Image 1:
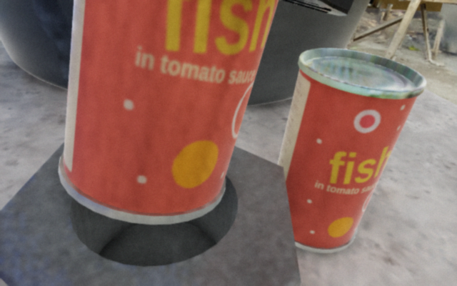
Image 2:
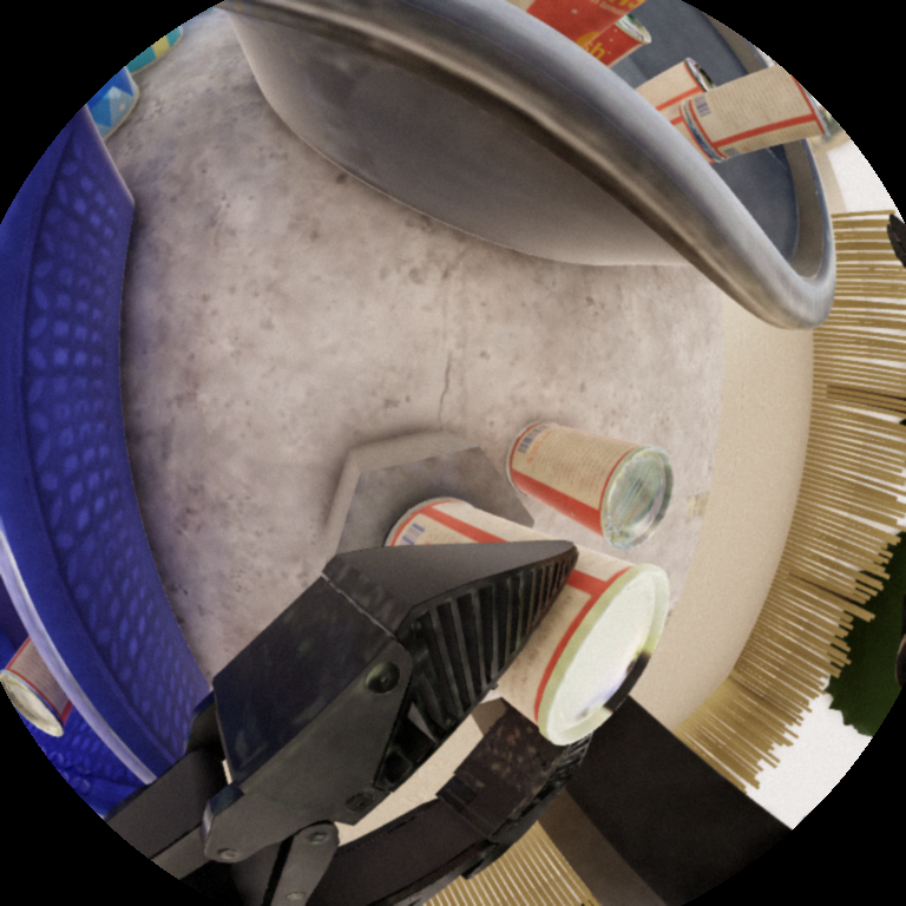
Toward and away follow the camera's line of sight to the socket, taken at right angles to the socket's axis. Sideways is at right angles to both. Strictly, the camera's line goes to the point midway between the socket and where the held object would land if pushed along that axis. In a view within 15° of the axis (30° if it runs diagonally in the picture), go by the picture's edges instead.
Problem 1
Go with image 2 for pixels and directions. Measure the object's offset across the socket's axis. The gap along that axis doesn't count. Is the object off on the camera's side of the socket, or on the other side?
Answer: the camera's side

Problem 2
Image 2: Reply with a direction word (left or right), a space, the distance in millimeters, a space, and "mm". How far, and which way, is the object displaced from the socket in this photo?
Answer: left 1 mm

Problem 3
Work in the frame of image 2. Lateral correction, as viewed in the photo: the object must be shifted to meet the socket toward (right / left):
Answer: Right

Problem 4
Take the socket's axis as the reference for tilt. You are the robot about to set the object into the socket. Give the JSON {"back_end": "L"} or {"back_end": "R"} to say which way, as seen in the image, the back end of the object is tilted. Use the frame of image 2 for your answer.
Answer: {"back_end": "R"}
